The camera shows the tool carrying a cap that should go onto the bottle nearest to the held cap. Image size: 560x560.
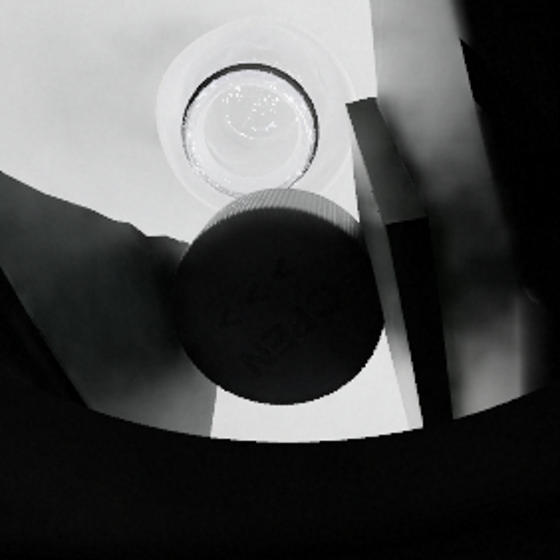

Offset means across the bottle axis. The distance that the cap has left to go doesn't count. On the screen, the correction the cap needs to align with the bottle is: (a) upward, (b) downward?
(a) upward

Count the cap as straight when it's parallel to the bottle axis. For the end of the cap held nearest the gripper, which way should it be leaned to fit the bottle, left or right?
right

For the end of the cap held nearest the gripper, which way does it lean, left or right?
left

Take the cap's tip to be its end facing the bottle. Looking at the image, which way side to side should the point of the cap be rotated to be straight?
Left

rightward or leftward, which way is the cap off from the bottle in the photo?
rightward
